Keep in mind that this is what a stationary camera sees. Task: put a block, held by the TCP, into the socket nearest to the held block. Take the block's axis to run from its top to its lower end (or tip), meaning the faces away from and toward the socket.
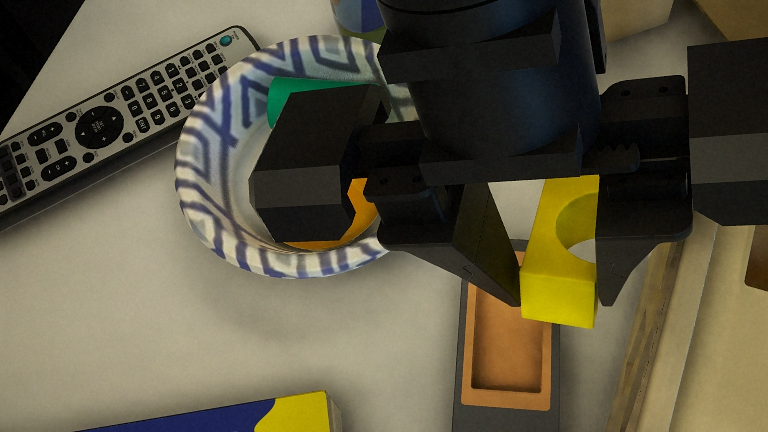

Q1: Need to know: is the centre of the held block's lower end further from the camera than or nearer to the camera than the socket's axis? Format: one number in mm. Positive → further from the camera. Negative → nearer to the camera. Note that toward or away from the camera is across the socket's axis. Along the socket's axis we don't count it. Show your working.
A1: Lower end at (570, 268), socket at (508, 326)
Gap along the axis ≈ 44.4 mm
Pushed straight in, it lands at (562, 304)
Its miss has a component of 29.7 px further from the camera
Scale that way ≈ 1.96 px/mm
Offset = 29.7 / 1.96 = 15.2 mm
Answer: 15.2
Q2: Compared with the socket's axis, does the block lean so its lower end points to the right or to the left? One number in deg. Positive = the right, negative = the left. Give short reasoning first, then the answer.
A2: Lower end at (570, 268)
20 mm back along its center line: (569, 238)
If it were straight, that would be at (574, 250)
The difference has a component of 6.4 px to the left
At about 2.48 px/mm, that's 6.4 / 2.48 = 2.6 mm
Its top leans asin(2.6 / 20) = 7° that way, so its lower end points to the right
Answer: 7
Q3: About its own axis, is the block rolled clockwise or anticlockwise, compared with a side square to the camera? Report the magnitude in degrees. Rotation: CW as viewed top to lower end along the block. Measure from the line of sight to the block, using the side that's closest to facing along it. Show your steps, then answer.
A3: Across its lower end, its midline runs from (536, 264) to (605, 273)
Square to the camera, that would run from (535, 269) to (605, 268)
So it's rolled about 12° clockwise
Answer: clockwise, 12°
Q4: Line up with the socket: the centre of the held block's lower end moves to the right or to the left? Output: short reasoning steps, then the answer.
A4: Lower end at (570, 268), socket at (508, 326)
Gap along the axis ≈ 44.4 mm
Pushed straight in, it lands at (562, 304)
Its miss has a component of 50.7 px to the right
Scale that way ≈ 2.12 px/mm
Offset = 50.7 / 2.12 = 23.9 mm
Answer: left
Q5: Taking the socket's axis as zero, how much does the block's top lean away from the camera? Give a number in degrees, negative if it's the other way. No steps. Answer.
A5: 16
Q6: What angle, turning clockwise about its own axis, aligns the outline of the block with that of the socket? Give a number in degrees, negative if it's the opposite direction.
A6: -11
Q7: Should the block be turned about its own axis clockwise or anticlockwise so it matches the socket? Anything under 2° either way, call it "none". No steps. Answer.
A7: anticlockwise
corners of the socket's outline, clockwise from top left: (477, 263), (544, 267), (541, 393), (470, 388)
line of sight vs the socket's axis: 19°
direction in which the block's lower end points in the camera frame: [0.18, 0.69, 0.70]
